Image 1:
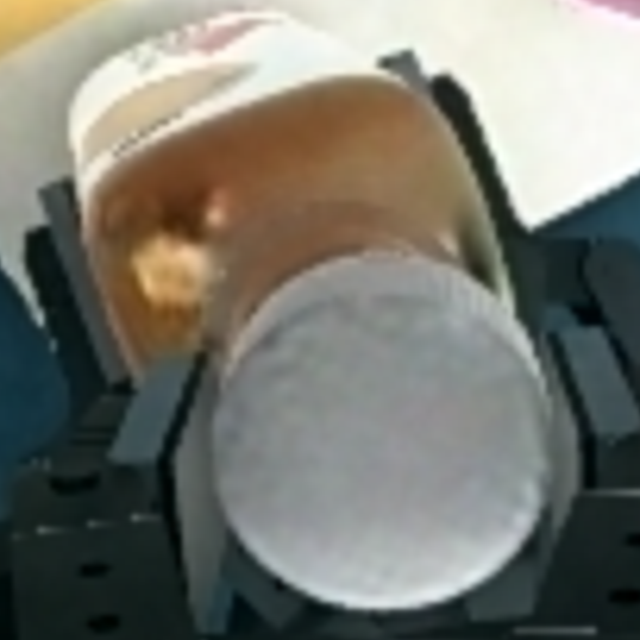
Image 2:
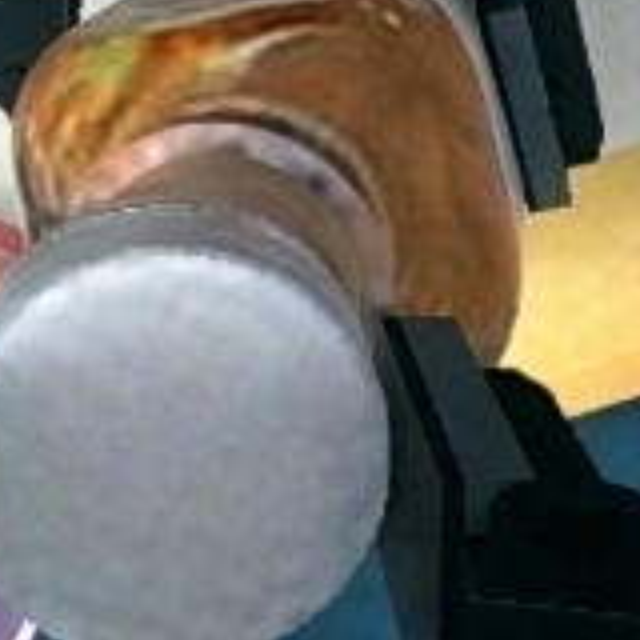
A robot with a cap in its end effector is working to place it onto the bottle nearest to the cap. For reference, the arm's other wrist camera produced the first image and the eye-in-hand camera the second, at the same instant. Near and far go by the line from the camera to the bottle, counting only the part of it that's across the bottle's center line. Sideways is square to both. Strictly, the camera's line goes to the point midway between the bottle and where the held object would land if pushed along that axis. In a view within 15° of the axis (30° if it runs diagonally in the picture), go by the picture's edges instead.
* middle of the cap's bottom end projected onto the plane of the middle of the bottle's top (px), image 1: x=354, y=363
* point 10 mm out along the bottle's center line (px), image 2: x=183, y=360
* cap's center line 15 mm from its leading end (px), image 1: x=383, y=453

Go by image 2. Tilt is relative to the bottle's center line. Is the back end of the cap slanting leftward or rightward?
It slants rightward.

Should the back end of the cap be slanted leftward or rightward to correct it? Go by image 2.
It should be slanted leftward.

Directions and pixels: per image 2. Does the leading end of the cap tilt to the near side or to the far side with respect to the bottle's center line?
far side

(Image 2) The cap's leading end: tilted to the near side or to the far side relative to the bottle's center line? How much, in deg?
far side, 6°
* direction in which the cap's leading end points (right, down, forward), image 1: [0.03, -0.27, 0.96]
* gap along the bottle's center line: 17.8 mm
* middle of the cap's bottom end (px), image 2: x=167, y=391
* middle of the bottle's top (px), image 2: x=202, y=325
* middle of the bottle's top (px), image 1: x=355, y=363
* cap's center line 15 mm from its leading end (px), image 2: x=167, y=458
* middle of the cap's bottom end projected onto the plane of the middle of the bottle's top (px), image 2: x=204, y=326
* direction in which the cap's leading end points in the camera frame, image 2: [-0.02, -0.20, 0.98]
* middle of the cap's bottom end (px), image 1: x=383, y=407
